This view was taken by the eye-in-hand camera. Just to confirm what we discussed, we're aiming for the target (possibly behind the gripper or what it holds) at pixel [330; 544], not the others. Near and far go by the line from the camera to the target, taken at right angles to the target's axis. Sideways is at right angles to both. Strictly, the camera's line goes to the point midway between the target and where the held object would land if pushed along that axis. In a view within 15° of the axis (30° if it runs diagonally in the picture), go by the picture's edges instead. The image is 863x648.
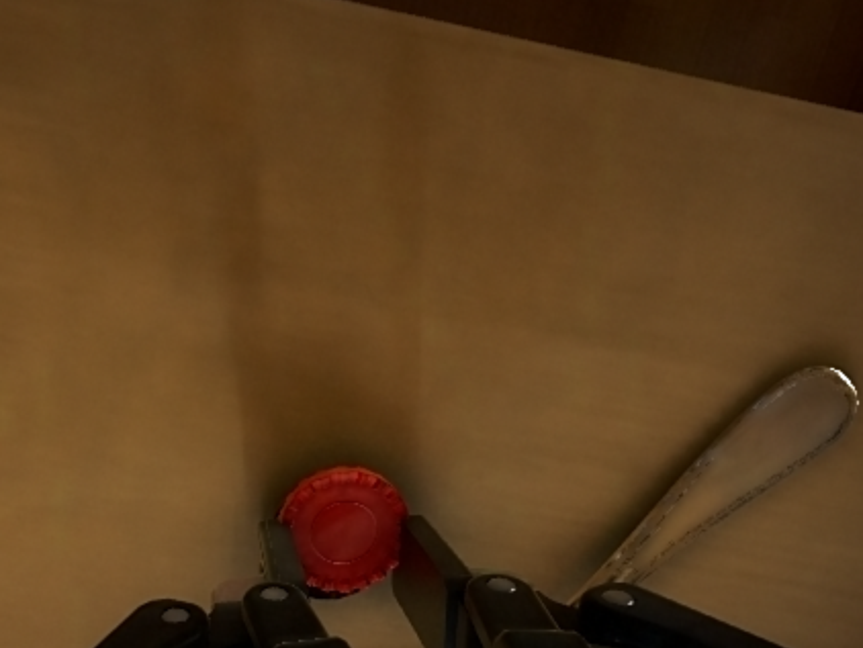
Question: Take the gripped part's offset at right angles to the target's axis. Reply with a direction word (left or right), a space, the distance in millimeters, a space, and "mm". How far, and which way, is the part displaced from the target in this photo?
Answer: right 4.4 mm

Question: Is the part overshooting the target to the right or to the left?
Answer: right

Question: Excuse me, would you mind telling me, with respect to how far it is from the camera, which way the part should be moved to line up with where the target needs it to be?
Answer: Farther from the camera

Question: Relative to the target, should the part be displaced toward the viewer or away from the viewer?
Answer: Away from the viewer

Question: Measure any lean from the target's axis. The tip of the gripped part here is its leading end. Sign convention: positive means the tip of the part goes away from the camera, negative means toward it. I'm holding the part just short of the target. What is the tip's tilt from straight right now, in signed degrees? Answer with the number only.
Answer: -3.8
